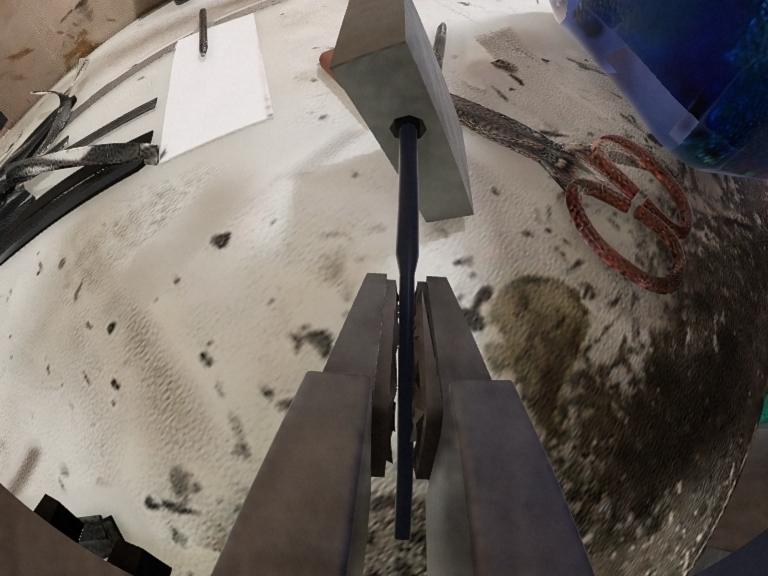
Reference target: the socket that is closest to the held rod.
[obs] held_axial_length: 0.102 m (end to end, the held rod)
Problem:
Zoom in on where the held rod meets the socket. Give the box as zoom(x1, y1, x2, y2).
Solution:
zoom(340, 100, 470, 230)
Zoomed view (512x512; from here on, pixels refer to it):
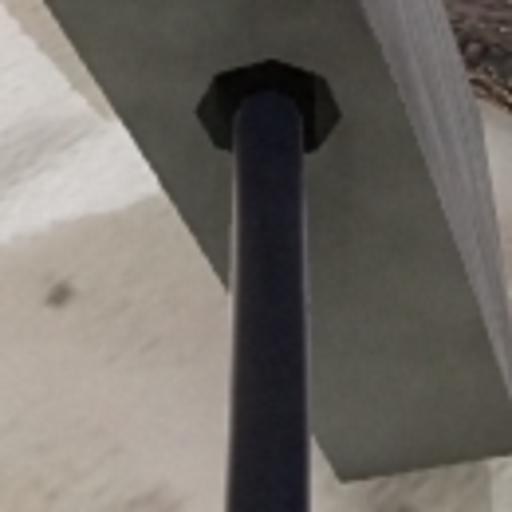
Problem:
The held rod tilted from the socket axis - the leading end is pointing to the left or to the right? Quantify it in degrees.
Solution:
0°
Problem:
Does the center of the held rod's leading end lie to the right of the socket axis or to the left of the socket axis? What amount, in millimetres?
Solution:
0.0 mm
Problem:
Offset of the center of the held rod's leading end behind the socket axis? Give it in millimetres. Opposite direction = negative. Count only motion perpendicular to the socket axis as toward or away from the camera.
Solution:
-1.7
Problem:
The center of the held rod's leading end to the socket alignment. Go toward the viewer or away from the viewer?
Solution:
away
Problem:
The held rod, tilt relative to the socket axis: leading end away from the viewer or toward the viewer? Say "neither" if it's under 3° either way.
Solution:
away
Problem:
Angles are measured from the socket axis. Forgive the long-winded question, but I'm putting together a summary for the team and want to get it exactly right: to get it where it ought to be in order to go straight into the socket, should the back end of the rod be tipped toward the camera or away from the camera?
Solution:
Away
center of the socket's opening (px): (268, 113)
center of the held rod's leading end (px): (268, 117)
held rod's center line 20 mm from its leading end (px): (269, 288)
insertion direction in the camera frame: [0.03, -0.93, 0.36]
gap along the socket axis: 2.4 mm
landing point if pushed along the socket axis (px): (267, 97)
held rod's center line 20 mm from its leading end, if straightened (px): (271, 314)
